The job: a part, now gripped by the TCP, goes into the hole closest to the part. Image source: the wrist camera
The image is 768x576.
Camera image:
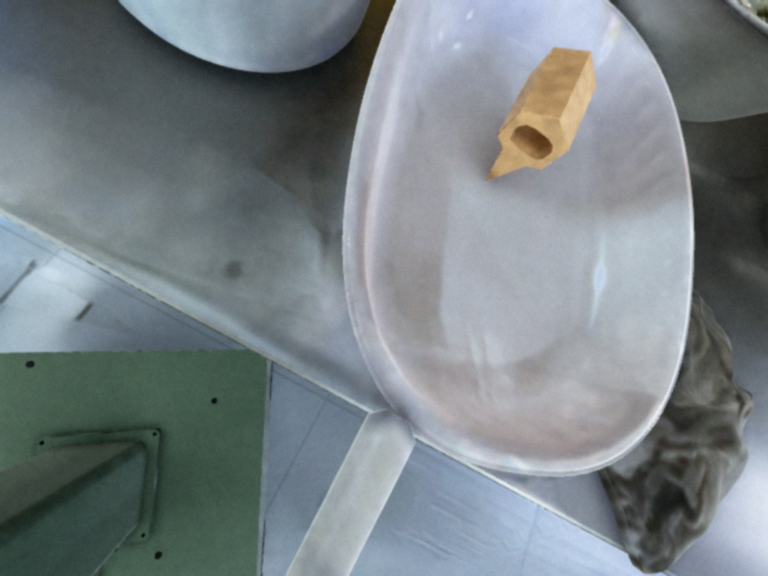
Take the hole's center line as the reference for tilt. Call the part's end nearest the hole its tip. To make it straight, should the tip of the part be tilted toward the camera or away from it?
The tip should be tilted 2° away from the camera.
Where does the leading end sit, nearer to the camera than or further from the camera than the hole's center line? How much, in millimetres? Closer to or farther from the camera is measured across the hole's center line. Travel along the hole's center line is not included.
nearer, 7.8 mm
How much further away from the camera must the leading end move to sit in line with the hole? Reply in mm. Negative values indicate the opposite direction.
7.8
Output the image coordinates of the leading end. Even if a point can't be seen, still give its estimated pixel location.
(398, 415)
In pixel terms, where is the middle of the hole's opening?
(531, 142)
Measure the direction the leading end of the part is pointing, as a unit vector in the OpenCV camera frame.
[0.49, -0.82, 0.28]
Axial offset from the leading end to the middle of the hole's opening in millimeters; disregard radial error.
171.6 mm
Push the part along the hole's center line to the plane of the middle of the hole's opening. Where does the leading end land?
(536, 131)
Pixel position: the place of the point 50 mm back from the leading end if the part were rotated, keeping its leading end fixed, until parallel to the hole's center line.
(333, 548)
